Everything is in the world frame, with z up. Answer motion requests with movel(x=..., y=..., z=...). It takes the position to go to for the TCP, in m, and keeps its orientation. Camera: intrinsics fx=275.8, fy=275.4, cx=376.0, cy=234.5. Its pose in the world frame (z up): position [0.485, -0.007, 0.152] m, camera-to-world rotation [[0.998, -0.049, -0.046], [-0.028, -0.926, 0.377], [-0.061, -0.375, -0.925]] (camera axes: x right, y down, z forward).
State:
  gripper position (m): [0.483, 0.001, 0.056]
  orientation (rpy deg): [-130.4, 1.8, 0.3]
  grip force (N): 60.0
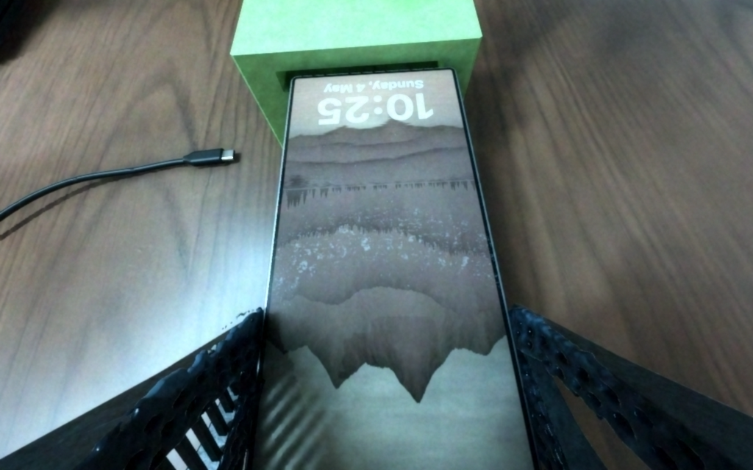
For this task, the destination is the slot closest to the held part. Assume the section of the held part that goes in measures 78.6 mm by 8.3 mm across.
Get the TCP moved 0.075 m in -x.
movel(x=0.408, y=0.001, z=0.056)
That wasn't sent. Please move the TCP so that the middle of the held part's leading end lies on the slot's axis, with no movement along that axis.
movel(x=0.476, y=0.001, z=0.055)
